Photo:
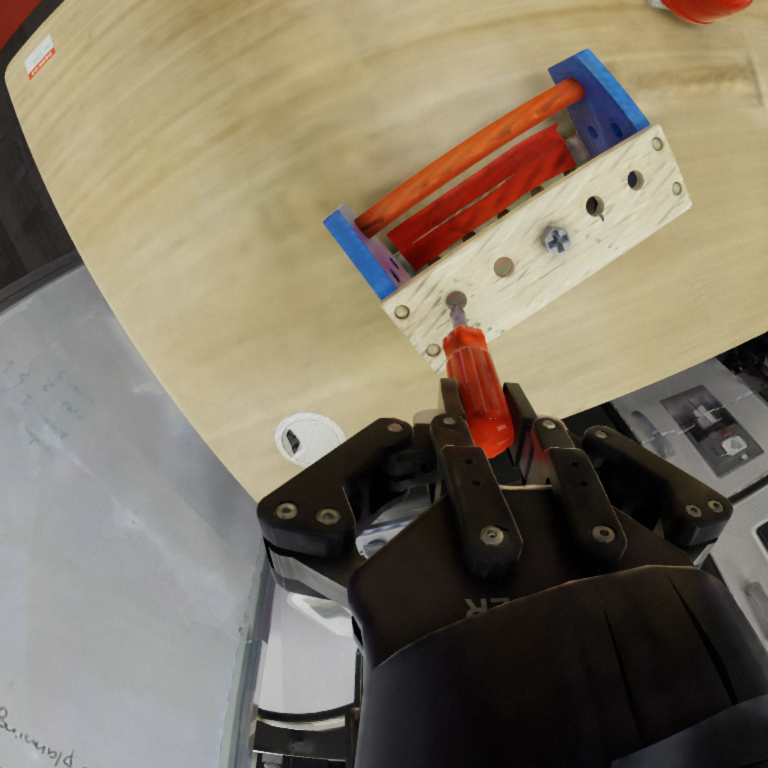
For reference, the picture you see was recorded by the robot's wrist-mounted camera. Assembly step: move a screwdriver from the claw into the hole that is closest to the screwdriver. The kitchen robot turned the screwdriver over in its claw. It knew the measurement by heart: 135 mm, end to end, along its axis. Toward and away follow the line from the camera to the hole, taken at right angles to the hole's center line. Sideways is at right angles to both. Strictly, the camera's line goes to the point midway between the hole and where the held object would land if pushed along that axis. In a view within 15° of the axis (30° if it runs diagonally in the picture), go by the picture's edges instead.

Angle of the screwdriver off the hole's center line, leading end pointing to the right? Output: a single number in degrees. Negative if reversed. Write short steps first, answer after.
Leading end at (455, 307)
50 mm back along its center line: (463, 340)
If it were straight, that would be at (469, 338)
The difference has a component of 6.2 px to the left
At about 1.76 px/mm, that's 6.2 / 1.76 = 3.5 mm
Its tail end leans asin(3.5 / 50) = 4° that way, so its leading end points to the right
Answer: +4
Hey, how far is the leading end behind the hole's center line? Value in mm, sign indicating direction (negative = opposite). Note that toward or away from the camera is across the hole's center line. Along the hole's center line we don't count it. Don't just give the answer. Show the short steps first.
Leading end at (455, 307), hole at (456, 301)
Gap along the axis ≈ 5.2 mm
Pushed straight in, it lands at (454, 304)
Its miss has a component of 2.0 px away from the viewer
Scale that way ≈ 1.34 px/mm
Offset = 2.0 / 1.34 = 1.5 mm
Answer: +1.5
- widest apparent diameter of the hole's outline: 21 px
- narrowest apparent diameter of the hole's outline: 20 px
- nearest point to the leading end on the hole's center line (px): (457, 303)
